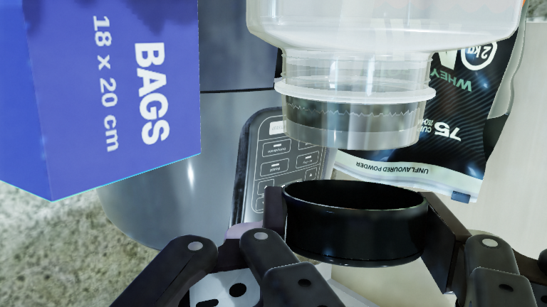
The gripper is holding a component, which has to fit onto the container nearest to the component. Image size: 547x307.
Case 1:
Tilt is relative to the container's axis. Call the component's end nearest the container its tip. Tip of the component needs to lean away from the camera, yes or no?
No
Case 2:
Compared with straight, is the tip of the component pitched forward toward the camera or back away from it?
The tip is pitched back away from the camera.
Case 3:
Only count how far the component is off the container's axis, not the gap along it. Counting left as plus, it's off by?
-3 mm
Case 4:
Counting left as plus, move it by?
3 mm
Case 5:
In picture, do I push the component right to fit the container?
No
